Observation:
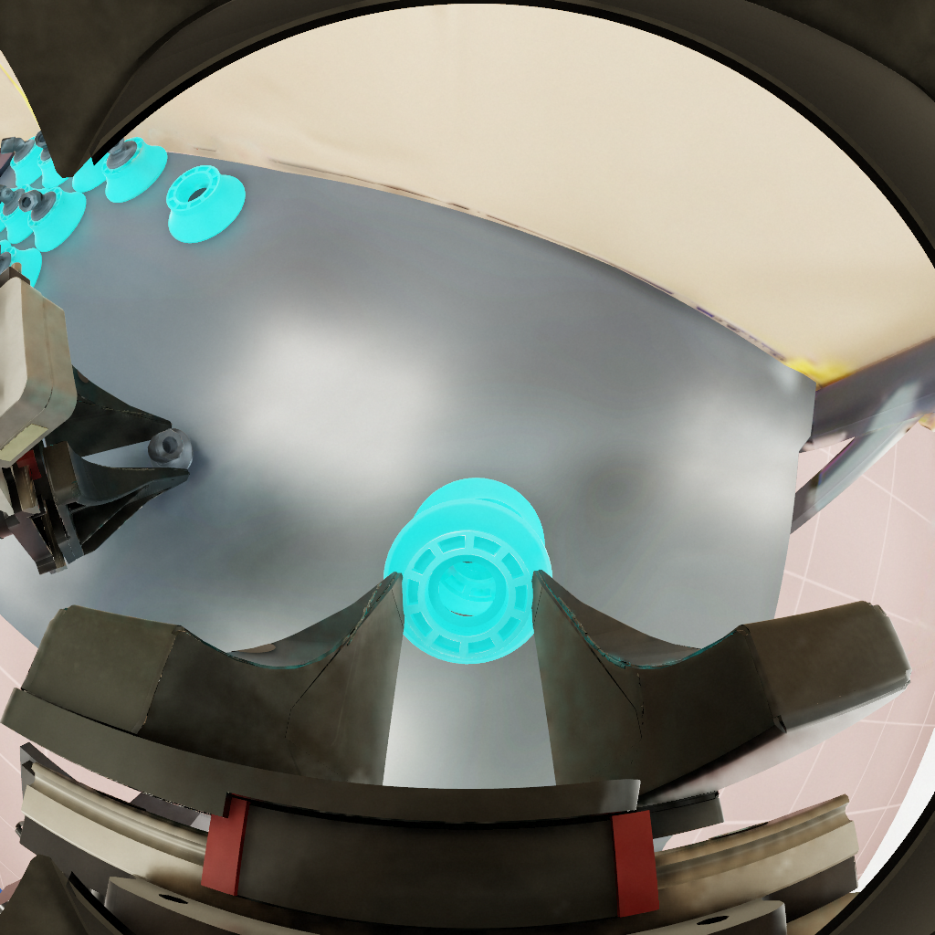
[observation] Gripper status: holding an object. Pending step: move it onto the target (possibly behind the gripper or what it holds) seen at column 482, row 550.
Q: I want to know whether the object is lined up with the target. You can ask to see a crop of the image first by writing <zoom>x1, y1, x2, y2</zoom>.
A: <zoom>320, 470, 560, 710</zoom>
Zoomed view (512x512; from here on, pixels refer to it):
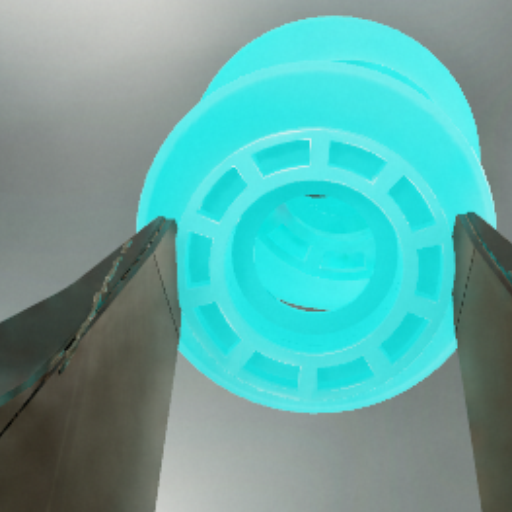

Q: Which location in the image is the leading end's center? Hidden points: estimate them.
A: [316, 240]

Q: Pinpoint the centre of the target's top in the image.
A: [348, 171]

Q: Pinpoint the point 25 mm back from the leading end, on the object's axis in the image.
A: [313, 268]

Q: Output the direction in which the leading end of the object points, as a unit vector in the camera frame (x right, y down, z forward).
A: [0.02, 0.09, 1.00]

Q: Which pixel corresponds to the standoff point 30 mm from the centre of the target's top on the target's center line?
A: [369, 183]

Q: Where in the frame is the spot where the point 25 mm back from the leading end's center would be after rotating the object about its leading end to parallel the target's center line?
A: [329, 262]

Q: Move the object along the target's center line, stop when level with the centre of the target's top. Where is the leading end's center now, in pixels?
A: [310, 231]

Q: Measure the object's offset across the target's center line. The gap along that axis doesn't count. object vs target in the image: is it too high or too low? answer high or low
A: low

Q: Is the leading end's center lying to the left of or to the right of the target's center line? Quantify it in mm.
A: left, 7.1 mm

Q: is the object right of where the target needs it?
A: no

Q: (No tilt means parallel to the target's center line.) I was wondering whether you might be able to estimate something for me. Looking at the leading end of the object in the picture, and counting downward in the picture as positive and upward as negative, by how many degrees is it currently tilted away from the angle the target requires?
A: -2°

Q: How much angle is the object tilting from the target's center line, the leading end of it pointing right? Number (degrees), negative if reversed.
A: 5
